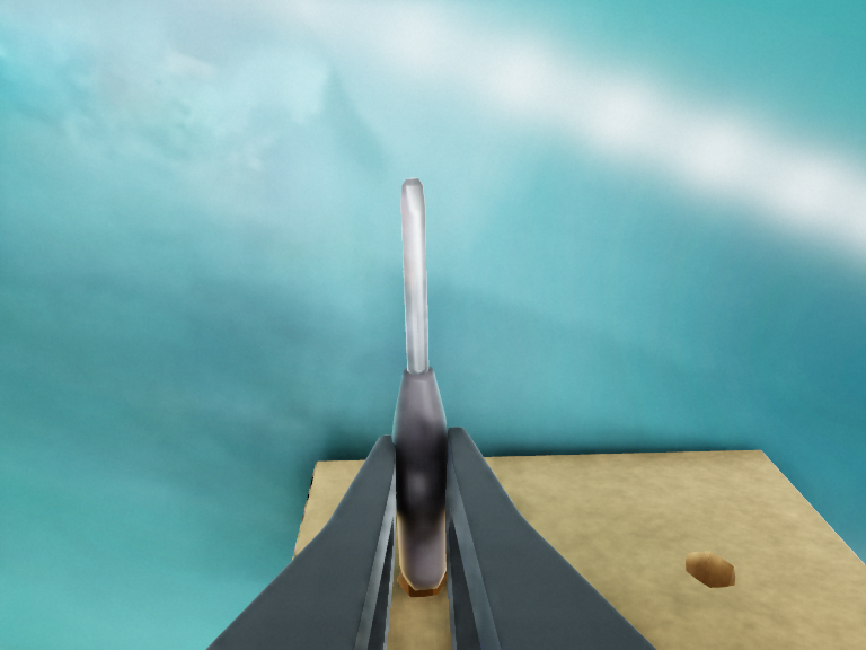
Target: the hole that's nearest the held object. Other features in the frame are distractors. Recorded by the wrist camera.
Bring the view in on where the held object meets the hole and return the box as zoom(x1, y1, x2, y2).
zoom(320, 400, 570, 650)
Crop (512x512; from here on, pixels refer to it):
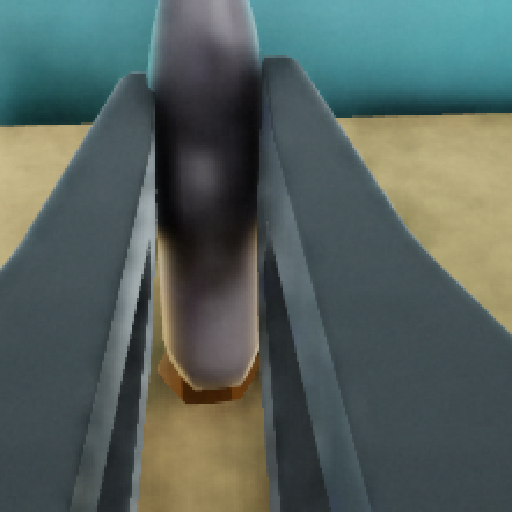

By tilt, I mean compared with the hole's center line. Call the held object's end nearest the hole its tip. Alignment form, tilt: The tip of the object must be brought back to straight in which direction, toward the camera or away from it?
The tip must be brought back 4.5° toward the camera.

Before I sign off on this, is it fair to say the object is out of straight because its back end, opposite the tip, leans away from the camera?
No

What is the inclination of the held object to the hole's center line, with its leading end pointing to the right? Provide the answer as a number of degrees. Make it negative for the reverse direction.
0.4

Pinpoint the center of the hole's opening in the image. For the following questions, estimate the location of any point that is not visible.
(209,364)

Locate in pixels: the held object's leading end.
(214,360)

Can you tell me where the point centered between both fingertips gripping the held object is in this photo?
(207,113)

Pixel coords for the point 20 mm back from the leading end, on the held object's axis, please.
(210,223)

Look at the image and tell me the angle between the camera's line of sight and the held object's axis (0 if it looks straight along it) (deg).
38.2 deg

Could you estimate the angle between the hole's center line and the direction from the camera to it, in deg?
42.6 deg

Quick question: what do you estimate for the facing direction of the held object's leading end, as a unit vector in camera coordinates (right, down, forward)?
[0.01, 0.88, 0.48]

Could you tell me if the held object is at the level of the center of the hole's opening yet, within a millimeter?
Yes

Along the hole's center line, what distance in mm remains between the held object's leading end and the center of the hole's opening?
0.6 mm

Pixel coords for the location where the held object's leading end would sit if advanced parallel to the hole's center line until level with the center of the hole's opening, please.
(214,365)

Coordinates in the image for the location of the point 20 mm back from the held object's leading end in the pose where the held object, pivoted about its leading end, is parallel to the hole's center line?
(211,211)
